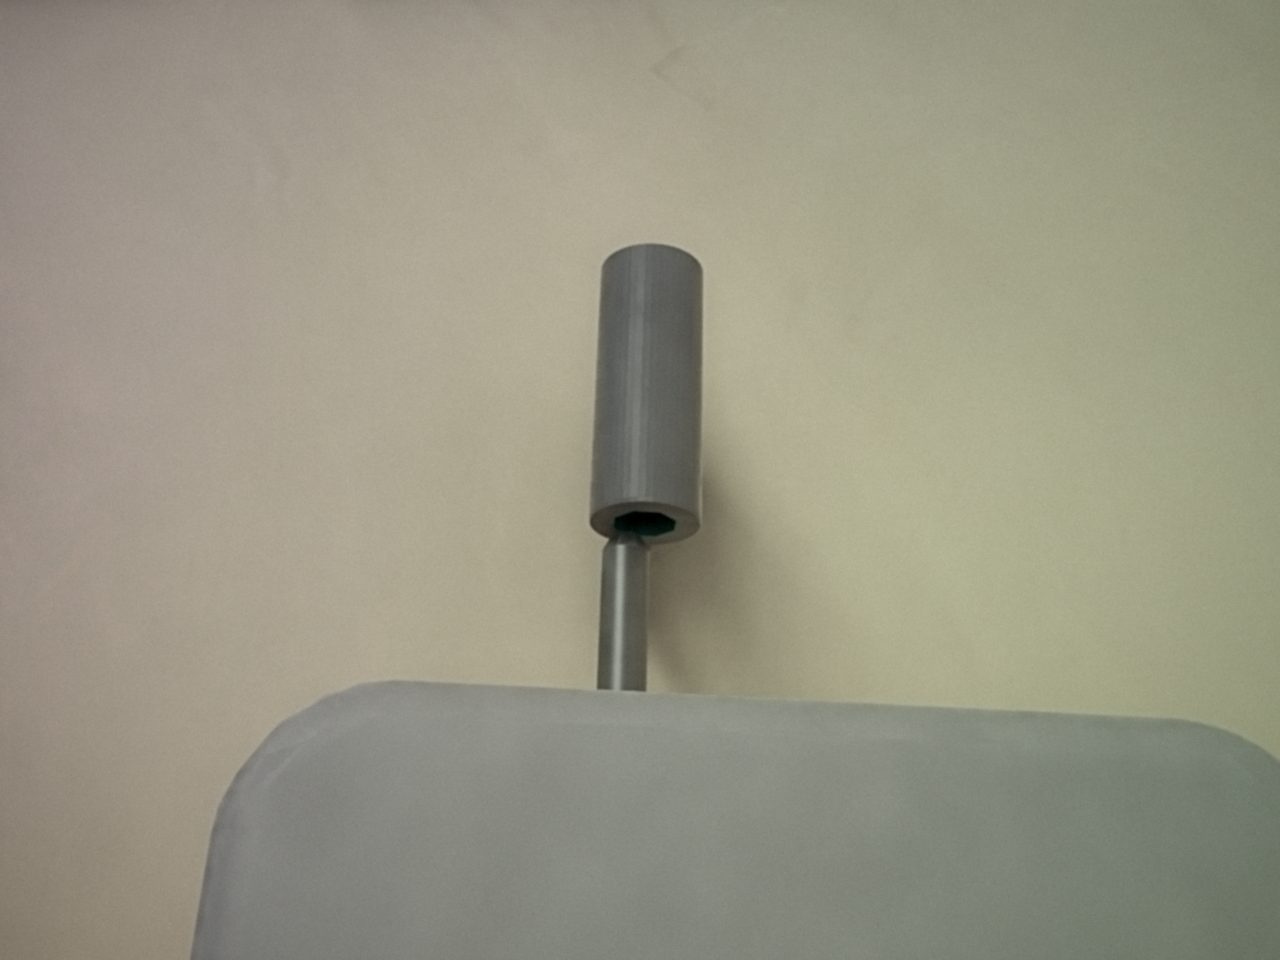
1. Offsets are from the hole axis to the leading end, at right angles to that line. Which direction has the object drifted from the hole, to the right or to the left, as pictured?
It has drifted to the left.
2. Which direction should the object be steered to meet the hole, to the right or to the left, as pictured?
It should be steered to the right.
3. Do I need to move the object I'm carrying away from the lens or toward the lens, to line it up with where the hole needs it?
I need to move it toward the lens.
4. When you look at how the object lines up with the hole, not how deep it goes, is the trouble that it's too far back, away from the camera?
Yes
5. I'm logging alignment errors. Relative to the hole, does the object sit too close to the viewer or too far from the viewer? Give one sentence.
It sits too far from the viewer.
